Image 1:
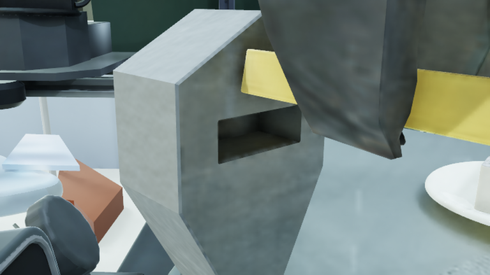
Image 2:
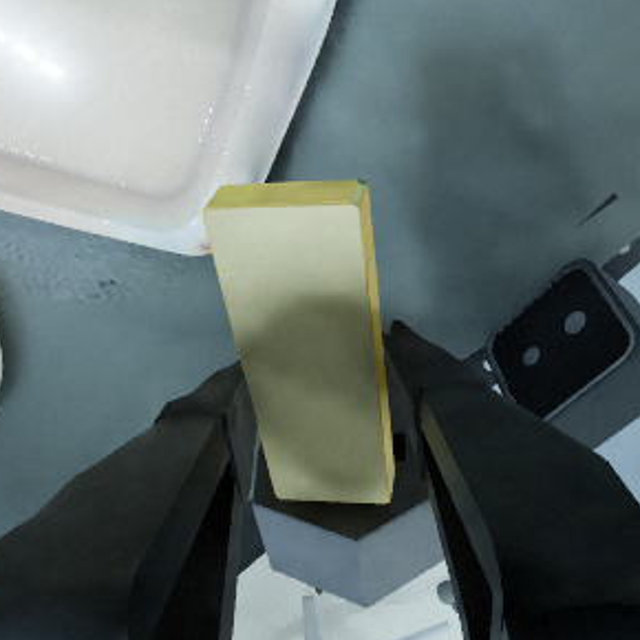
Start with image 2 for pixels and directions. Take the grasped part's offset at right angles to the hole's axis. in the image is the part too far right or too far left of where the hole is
too far left
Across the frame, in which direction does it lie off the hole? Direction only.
left
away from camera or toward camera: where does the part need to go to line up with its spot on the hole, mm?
away from camera, 13.8 mm
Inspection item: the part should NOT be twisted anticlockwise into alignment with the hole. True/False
False
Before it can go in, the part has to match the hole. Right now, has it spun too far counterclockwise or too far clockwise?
clockwise
